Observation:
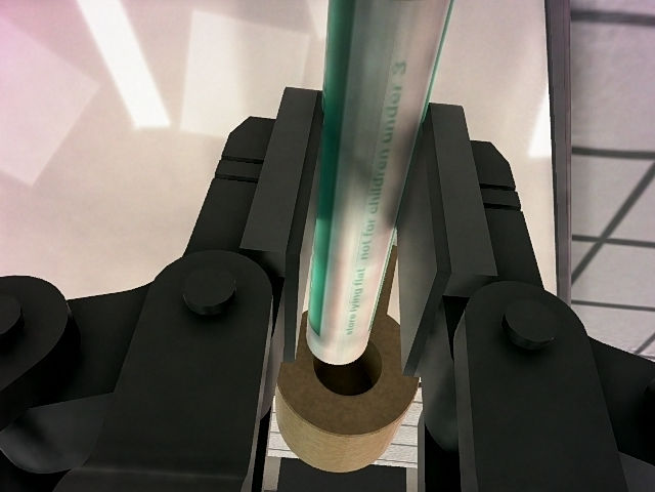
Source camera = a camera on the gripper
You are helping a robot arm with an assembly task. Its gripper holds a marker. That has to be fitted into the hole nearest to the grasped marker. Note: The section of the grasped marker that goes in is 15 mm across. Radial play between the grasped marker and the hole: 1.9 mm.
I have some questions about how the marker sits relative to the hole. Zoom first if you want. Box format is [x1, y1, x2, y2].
[220, 140, 520, 440]
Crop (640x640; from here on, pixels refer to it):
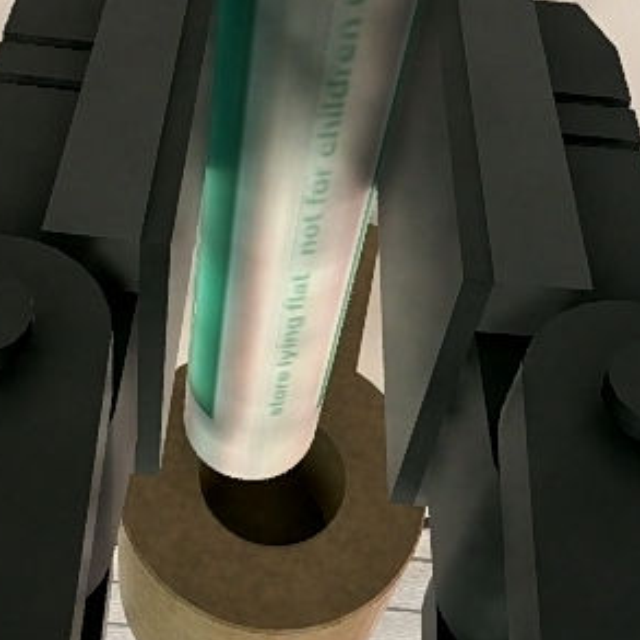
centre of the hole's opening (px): (272, 475)
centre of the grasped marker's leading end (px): (249, 424)
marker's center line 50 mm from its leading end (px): (297, 118)
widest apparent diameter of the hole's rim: 148 px
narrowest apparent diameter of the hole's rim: 136 px
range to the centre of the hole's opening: 15.1 cm
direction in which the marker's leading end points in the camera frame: [-0.07, 0.63, 0.77]
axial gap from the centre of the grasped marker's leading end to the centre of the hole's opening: 17.3 mm
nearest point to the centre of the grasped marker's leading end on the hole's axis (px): (287, 411)
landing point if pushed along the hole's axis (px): (238, 487)
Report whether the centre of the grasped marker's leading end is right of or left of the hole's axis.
left
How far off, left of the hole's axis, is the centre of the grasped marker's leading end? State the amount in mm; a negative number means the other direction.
4.0
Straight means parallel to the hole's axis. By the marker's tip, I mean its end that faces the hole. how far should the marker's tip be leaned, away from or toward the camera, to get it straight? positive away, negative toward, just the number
+2°
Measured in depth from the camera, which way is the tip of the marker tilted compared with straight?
Toward the camera
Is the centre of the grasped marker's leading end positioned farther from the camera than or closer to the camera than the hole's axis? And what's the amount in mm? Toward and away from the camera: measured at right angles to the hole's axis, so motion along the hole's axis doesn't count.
closer, 2.7 mm
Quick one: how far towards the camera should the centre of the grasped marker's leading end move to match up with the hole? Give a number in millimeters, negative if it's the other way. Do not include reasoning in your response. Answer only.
-2.7
